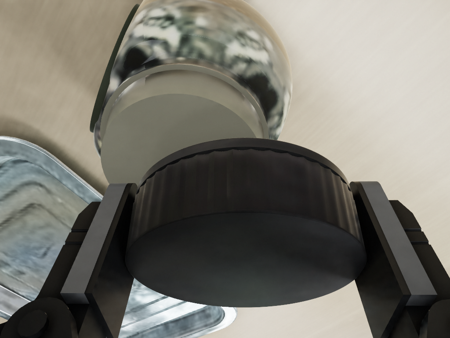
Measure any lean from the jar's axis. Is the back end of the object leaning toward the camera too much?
No
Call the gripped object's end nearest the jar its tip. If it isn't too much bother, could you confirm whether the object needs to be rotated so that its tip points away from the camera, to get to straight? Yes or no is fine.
Yes
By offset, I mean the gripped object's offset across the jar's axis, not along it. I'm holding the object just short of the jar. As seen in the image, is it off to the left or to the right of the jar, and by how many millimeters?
To the right, 19.8 mm
